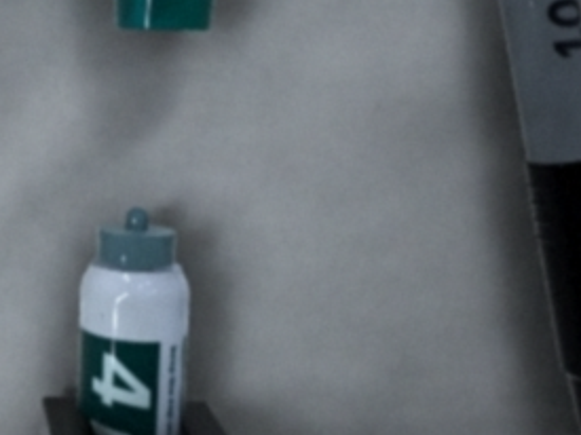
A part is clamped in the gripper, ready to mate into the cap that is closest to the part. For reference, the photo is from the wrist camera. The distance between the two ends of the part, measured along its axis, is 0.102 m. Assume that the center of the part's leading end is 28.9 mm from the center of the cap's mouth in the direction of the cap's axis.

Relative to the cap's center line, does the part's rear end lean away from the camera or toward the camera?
Toward

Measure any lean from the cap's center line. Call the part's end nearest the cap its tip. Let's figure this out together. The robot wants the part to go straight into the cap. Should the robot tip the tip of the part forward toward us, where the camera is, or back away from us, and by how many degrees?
Forward toward us, 3 degrees.

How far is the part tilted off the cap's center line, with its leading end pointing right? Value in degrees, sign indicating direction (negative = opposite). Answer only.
-1
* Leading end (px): (137,207)
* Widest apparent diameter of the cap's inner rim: 85 px
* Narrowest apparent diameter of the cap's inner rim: 1 px
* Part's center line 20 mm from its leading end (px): (132,327)
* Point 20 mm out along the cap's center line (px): (155,154)
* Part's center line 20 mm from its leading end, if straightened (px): (131,325)
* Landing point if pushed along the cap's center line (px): (146,29)
